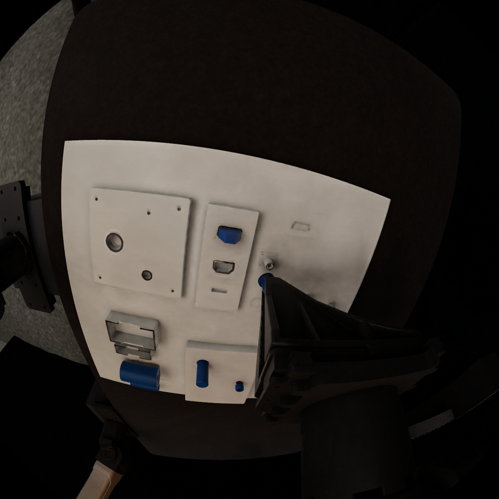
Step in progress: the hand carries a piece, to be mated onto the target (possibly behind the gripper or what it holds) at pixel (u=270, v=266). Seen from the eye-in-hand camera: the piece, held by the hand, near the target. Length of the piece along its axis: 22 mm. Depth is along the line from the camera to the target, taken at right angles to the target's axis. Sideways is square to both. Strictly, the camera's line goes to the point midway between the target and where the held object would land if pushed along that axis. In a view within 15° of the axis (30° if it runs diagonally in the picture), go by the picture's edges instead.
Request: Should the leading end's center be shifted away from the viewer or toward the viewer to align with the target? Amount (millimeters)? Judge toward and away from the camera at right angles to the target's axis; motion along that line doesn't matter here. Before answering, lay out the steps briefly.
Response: Leading end at [265, 279], target at [270, 266]
Gap along the axis ≈ 34.2 mm
Pushed straight on, it lands at [259, 261]
Its miss has a component of 8.8 px toward the viewer
Scale that way ≈ 0.89 px/mm
Offset = 8.8 / 0.89 = 9.9 mm
So: away, 9.9 mm
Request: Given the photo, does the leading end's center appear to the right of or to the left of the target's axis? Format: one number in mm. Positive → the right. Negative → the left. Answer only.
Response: -8.0
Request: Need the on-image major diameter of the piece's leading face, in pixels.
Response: 17 px
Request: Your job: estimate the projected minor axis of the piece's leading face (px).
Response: 12 px
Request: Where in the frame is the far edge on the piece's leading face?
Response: [267, 284]
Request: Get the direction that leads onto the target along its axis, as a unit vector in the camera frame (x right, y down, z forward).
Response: [-0.12, -0.37, 0.92]
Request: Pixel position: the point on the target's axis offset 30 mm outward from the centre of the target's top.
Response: [277, 281]
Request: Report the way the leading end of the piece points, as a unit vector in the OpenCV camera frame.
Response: [-0.30, -0.54, 0.79]
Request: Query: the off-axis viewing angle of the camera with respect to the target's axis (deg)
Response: 29°
